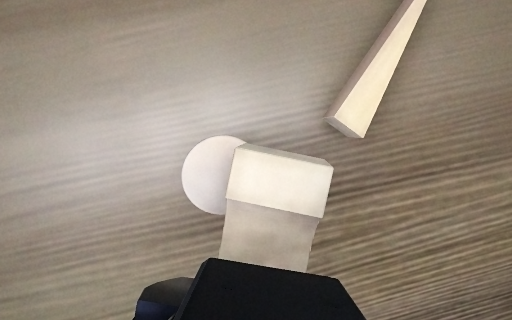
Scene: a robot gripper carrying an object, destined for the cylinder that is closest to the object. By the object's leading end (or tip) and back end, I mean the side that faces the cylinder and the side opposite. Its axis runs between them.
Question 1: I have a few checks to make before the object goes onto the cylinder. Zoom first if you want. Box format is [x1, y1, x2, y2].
[160, 60, 420, 320]
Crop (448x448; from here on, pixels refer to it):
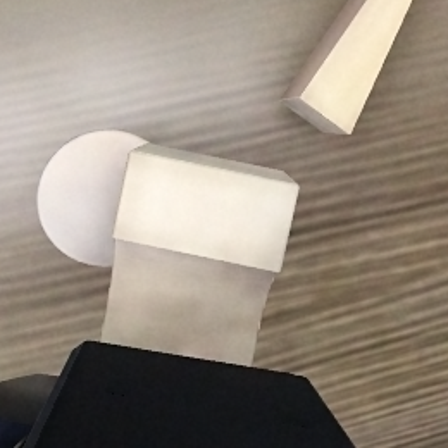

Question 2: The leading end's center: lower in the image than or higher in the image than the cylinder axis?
lower

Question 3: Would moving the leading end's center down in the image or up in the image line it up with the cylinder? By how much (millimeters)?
up, 21.1 mm

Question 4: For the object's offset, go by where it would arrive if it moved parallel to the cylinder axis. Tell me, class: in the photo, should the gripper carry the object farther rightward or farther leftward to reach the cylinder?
It should carry it farther leftward.

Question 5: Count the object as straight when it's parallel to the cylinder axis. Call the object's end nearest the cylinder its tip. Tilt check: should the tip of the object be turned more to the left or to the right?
left
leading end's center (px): [184, 303]
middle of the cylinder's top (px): [107, 199]
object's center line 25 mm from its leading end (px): [178, 338]
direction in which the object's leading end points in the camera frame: [0.07, -0.07, 1.00]
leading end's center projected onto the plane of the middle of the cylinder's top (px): [182, 296]
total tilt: 7°
